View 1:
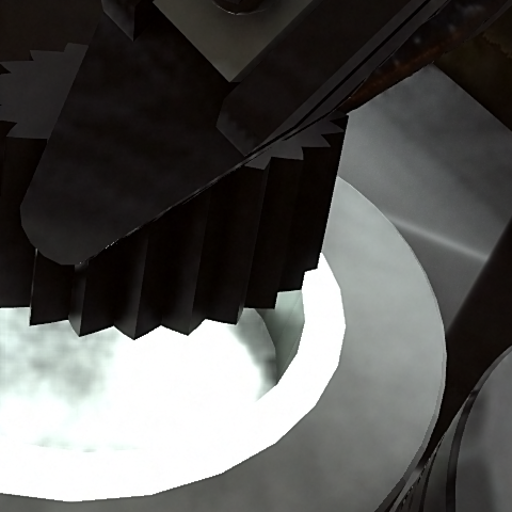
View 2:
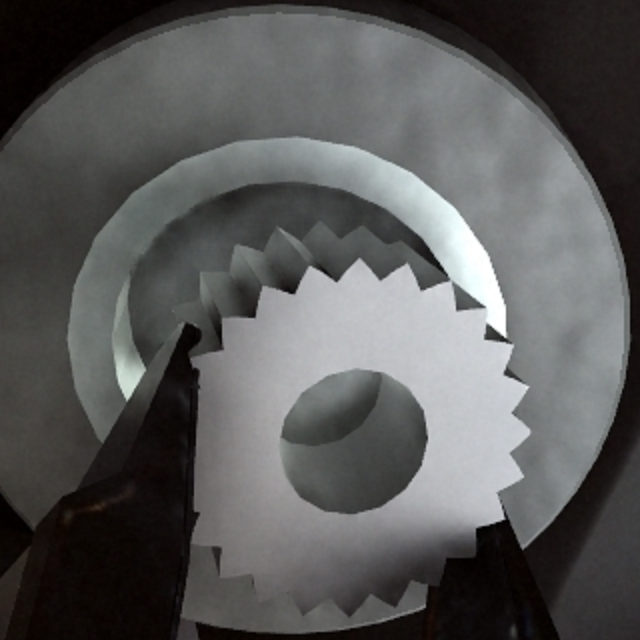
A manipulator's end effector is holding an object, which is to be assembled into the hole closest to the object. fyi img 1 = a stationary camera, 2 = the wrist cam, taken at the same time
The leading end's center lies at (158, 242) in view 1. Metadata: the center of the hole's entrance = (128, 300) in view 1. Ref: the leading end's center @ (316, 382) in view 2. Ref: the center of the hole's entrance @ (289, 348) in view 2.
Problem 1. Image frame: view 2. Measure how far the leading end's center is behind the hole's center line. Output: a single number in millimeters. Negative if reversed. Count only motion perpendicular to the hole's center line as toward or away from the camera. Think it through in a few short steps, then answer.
View 2: leading end at (316, 382), hole at (289, 348)
View 1: leading end at (158, 242), hole at (128, 300)
Let g be the gap along the axis, d the offset away from view 2's camera, and s the offset to the right in view 2
s ≈ 3.6 mm
In view 2 it looks 3.8 mm out along the axis: 0.43 g + 0.9 d - 0.02 s = 3.8
In view 1 it looks 7.3 mm out along the axis: 0.68 g + 0.03 d + 0.73 s = 7.3
Solving: g = 6.8 mm, d = 1.0 mm
=> +1.0
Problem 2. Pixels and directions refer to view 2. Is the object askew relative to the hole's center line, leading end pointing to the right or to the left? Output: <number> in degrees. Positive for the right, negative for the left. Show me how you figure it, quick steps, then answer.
Leading end at (316, 382)
20 mm back along its center line: (353, 440)
If it were straight, that would be at (313, 468)
The difference has a component of 38.0 px to the right
At about 9.55 px/mm, that's 38.0 / 9.55 = 4.0 mm
Its rear end leans asin(4.0 / 20) = 12° that way, so its leading end points to the left
=> -12
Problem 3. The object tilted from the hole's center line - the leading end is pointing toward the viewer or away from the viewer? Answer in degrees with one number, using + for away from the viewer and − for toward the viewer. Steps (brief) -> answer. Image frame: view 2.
Leading end at (316, 382)
20 mm back along its center line: (353, 440)
If it were straight, that would be at (313, 468)
The difference has a component of 26.8 px toward the viewer
At about 8.44 px/mm, that's 26.8 / 8.44 = 3.2 mm
Its rear end leans asin(3.2 / 20) = 9° that way, so its leading end points away from the viewer
=> +9
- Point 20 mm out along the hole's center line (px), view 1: (172, 183)
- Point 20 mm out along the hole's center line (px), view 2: (282, 426)
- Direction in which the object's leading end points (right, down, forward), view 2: [-0.24, -0.18, 0.95]
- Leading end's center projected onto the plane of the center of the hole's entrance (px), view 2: (317, 357)
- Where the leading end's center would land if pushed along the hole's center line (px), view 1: (144, 280)
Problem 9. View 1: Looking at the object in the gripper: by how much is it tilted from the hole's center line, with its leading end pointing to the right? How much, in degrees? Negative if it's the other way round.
+10
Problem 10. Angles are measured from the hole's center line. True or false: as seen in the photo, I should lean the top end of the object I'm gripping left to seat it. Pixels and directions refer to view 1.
False
